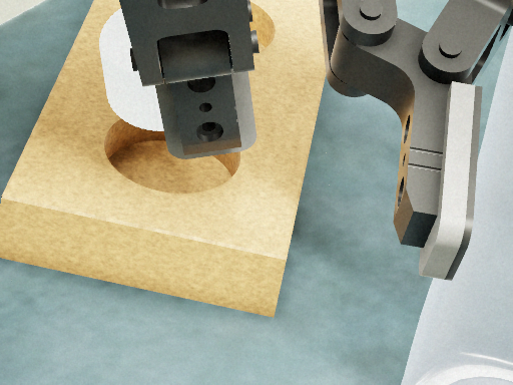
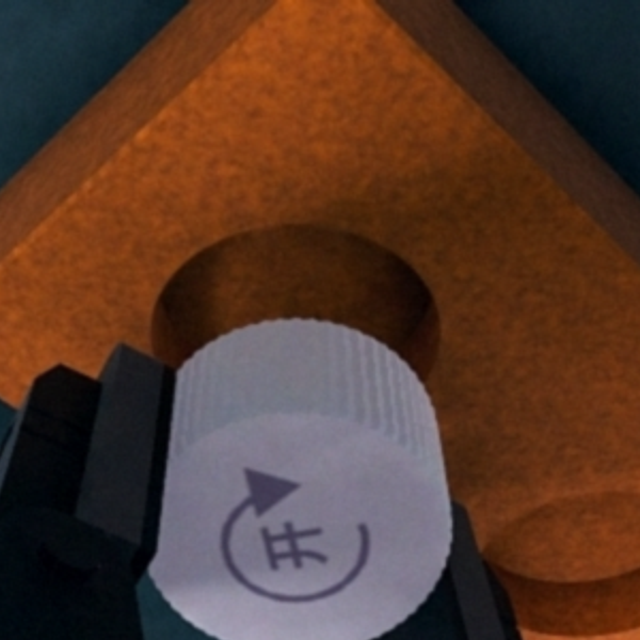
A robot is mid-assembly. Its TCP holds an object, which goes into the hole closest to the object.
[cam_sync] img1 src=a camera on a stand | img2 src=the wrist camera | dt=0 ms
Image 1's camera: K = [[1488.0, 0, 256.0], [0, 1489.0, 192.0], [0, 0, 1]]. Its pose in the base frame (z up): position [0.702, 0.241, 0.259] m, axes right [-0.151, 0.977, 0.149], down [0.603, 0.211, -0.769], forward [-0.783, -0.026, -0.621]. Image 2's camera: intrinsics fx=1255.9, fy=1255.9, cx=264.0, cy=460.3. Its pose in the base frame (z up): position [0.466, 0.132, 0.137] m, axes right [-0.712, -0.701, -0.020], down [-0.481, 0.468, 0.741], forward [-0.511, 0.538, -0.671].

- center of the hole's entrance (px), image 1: [172, 149]
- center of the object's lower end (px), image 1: [169, 88]
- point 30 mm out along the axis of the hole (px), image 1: [186, 55]
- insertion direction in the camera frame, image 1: [-0.15, 0.77, 0.62]
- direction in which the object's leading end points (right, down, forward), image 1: [0.05, 0.68, 0.73]
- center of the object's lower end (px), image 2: [294, 443]
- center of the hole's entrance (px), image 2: [295, 341]
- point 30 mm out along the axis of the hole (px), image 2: [294, 528]
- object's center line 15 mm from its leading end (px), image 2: [294, 524]
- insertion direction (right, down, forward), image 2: [0.02, -0.74, 0.67]
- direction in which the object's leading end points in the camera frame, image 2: [0.02, -0.55, 0.83]
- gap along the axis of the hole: 21.2 mm
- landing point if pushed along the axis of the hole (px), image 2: [295, 317]
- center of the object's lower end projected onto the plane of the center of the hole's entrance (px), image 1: [160, 153]

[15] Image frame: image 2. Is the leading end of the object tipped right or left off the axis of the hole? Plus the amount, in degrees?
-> left, 0.2 degrees

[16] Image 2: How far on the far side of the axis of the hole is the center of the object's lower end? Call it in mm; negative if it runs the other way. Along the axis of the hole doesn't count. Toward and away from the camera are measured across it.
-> -4.0

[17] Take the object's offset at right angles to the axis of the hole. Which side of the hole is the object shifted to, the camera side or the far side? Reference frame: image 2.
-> The camera side, 4.0 mm.

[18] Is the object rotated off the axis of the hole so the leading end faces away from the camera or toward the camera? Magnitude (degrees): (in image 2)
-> away, 14.2 degrees

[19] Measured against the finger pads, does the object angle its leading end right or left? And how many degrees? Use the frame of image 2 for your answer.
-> right, 1.4 degrees
